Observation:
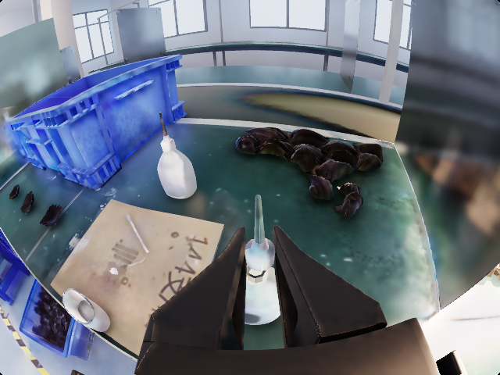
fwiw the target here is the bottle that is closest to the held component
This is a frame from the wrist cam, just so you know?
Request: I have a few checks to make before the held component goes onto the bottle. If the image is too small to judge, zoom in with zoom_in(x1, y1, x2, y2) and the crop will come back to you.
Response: zoom_in(210, 210, 310, 310)
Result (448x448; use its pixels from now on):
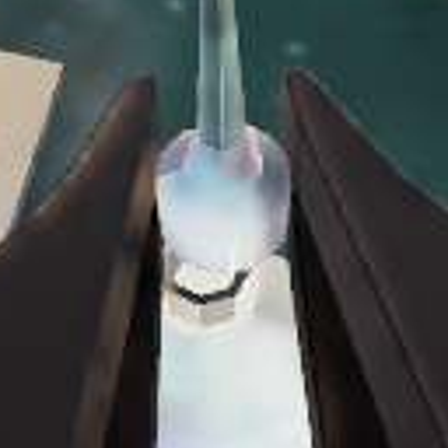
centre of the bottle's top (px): (204, 262)
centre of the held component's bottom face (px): (224, 218)
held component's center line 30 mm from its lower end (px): (218, 62)
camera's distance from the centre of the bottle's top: 12.6 cm
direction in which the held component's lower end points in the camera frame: [0.05, 0.77, 0.64]
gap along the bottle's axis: 7 mm
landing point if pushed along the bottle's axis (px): (223, 244)

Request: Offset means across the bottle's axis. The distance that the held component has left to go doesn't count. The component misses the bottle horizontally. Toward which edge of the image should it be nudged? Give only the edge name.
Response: left

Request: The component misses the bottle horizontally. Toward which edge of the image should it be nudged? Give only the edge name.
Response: left

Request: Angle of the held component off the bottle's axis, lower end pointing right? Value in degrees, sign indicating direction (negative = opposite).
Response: +1

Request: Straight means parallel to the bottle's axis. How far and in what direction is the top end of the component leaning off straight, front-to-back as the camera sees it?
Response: 2° away from the camera

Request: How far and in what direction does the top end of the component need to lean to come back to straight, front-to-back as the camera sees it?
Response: 2° toward the camera

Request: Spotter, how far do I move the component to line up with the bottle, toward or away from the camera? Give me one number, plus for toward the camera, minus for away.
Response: +3 mm
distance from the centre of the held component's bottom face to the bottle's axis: 4 mm
